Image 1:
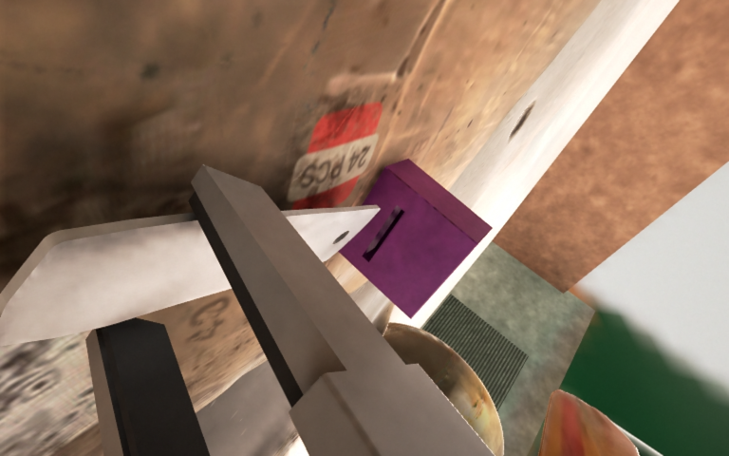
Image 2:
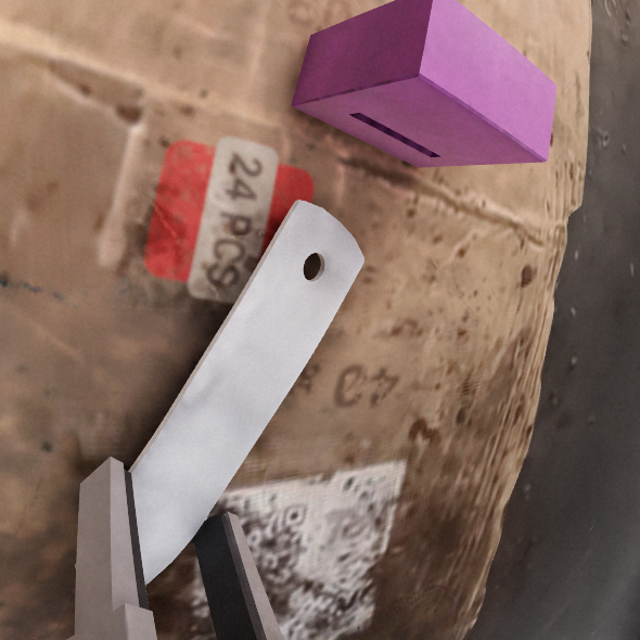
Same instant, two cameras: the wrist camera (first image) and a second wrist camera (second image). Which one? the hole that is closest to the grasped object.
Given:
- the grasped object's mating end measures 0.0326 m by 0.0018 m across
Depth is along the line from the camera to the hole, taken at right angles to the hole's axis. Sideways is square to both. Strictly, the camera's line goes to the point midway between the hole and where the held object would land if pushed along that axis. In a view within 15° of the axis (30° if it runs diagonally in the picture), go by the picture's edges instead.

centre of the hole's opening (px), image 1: (382, 235)
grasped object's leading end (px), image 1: (353, 233)
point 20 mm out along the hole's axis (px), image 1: (360, 248)
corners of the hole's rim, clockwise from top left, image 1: (396, 204), (404, 211), (368, 262), (361, 256)
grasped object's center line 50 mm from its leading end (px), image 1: (290, 245)
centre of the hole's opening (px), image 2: (397, 136)
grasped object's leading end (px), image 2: (339, 222)
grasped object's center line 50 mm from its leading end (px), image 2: (247, 376)
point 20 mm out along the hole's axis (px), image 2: (382, 199)
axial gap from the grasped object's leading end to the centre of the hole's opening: 30.5 mm
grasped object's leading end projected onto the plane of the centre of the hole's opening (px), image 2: (364, 123)
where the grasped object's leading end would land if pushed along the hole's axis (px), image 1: (388, 214)
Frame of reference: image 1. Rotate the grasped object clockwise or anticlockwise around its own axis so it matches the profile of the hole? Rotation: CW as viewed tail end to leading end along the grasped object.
anticlockwise
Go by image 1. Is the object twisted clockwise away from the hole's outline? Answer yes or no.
Yes
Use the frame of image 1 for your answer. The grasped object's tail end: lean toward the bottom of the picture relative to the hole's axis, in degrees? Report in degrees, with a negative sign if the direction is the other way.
-7
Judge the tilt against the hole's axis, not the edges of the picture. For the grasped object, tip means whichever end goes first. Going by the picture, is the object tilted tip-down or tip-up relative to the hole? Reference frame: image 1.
tip-down
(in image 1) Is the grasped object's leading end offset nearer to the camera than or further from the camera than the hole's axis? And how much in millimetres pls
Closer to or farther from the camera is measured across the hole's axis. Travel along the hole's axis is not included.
nearer, 9.1 mm
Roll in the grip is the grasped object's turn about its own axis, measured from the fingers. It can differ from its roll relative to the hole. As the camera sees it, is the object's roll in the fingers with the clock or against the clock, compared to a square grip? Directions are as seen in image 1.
with the clock
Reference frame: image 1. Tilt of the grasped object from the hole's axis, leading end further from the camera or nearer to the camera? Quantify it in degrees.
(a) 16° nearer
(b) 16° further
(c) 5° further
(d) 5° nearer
b
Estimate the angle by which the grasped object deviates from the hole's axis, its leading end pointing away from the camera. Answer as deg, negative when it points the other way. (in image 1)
16
